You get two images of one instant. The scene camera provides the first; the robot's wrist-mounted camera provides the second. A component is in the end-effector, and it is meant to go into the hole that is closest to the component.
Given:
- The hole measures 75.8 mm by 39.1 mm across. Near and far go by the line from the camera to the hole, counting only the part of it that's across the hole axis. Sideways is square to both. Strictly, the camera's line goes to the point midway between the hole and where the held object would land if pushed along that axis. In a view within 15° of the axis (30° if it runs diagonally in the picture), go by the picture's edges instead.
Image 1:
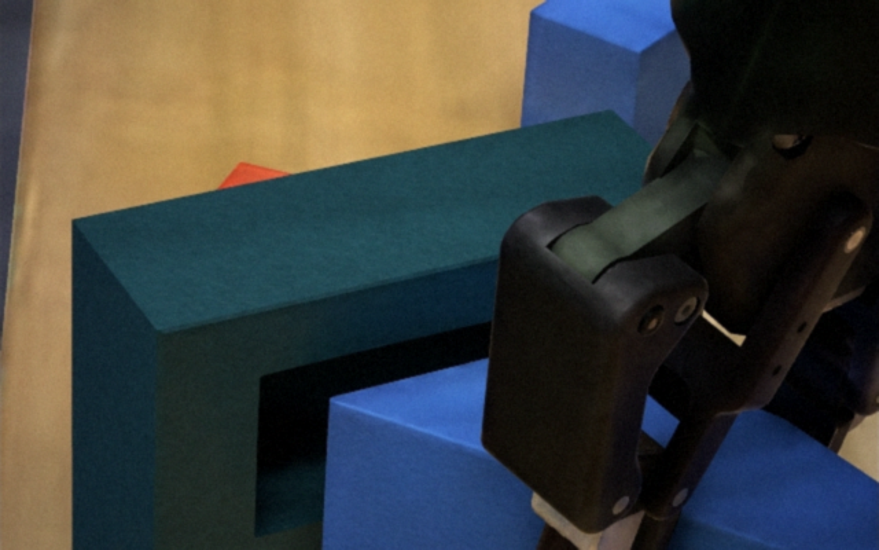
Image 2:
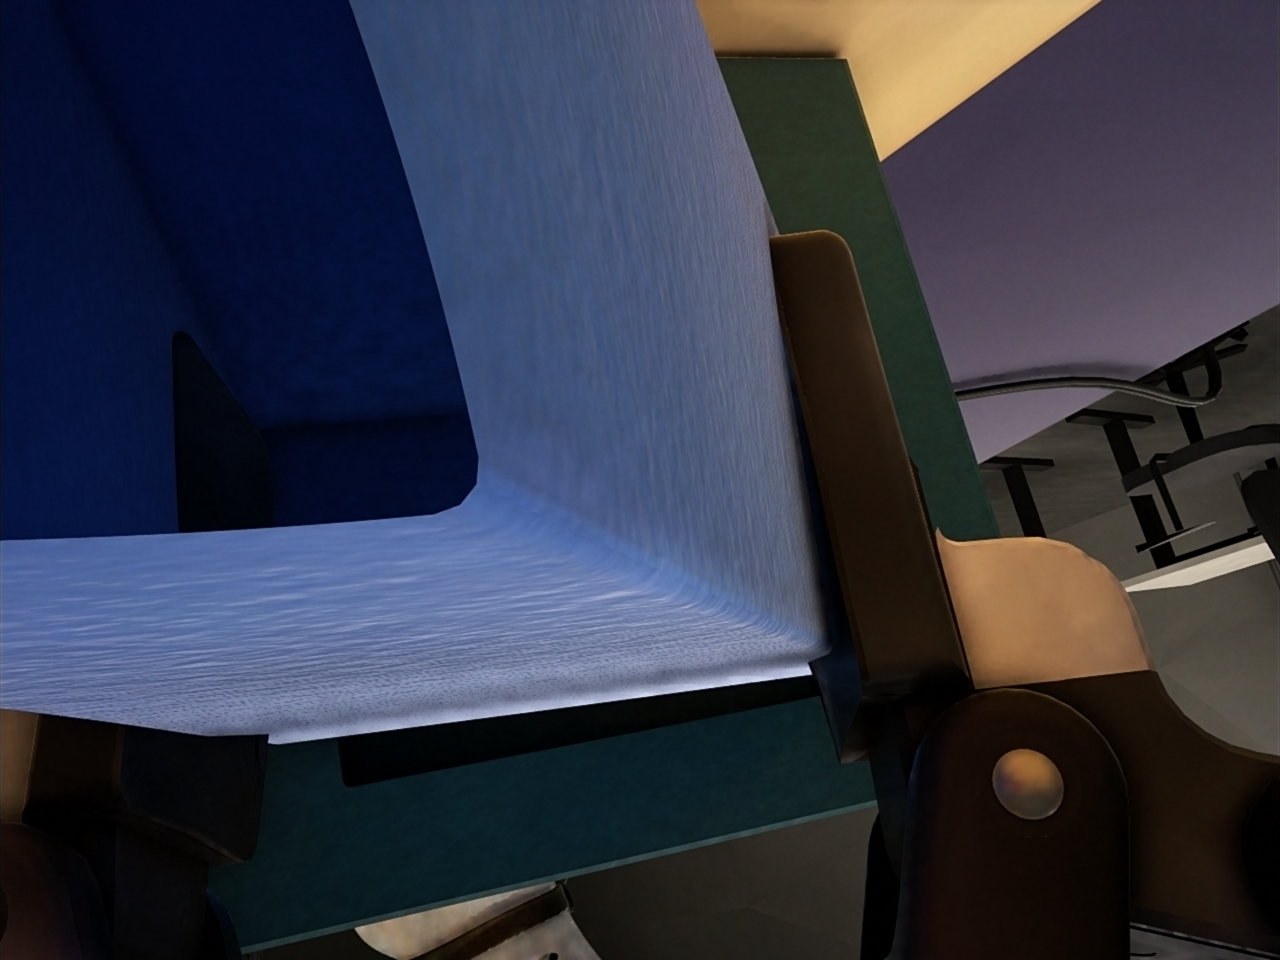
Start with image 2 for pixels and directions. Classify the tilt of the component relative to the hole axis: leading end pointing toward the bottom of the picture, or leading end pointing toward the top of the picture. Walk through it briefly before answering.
Leading end at (576, 551)
50 mm back along its center line: (664, 440)
If it were straight, that would be at (707, 376)
The difference has a component of 66.4 px toward the bottom of the picture
At about 11.13 px/mm, that's 66.4 / 11.13 = 6.0 mm
Its back end leans asin(6.0 / 50) = 7° that way, so its leading end points toward the top of the picture
Answer: up

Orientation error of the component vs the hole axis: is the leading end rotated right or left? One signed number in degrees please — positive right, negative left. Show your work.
Leading end at (576, 551)
50 mm back along its center line: (664, 440)
If it were straight, that would be at (707, 376)
The difference has a component of 41.9 px left
At about 11.72 px/mm, that's 41.9 / 11.72 = 3.6 mm
Its back end leans asin(3.6 / 50) = 4° that way, so its leading end points right
Answer: 4

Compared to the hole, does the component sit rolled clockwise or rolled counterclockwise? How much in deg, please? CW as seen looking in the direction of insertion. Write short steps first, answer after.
Across its leading end, its midline runs from (558, 407) to (594, 703)
Matched to the hole, that would run from (549, 408) to (603, 702)
So it's rolled about 3° clockwise
Answer: clockwise, 3°

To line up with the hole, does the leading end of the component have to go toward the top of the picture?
no
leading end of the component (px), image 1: (481, 439)
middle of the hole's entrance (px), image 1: (429, 415)
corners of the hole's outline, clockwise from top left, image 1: (259, 374), (602, 294), (585, 453), (253, 538)
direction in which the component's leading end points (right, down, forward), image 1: [-0.55, -0.39, 0.74]
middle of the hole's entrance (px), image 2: (620, 579)
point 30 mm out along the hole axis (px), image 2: (692, 504)
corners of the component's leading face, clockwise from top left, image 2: (251, 428), (831, 388), (881, 666), (271, 745)
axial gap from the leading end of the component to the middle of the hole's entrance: 8.2 mm
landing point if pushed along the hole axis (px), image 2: (562, 569)
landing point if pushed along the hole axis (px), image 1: (462, 417)

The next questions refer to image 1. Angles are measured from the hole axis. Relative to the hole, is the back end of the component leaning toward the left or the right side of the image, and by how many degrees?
Toward the right side, 8 degrees

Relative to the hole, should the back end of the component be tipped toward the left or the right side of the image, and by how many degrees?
Toward the left side, 8 degrees

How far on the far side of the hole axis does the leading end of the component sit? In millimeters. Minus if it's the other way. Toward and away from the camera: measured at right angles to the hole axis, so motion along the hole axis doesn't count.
6.4

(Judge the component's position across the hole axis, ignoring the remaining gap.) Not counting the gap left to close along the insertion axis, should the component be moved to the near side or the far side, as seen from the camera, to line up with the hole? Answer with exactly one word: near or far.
near
